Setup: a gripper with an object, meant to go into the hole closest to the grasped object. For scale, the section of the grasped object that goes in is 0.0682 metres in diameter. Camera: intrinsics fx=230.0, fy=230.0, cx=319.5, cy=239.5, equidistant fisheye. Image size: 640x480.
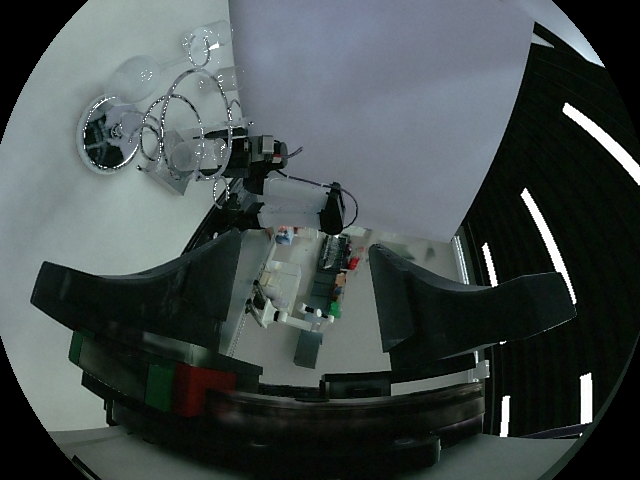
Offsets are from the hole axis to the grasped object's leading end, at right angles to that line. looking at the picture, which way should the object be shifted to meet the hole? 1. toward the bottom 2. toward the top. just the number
1
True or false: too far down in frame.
False
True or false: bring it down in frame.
True
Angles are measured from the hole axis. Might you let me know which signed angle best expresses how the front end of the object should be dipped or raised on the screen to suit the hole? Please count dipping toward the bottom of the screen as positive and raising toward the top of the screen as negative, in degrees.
-4°
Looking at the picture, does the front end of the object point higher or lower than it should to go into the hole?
lower
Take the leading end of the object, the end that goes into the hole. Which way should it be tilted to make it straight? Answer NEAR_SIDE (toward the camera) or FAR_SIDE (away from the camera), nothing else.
NEAR_SIDE
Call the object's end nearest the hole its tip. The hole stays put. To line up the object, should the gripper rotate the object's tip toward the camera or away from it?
Rotate the tip 3° toward the camera.
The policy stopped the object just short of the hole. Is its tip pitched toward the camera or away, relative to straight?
Its tip is pitched away from the camera.
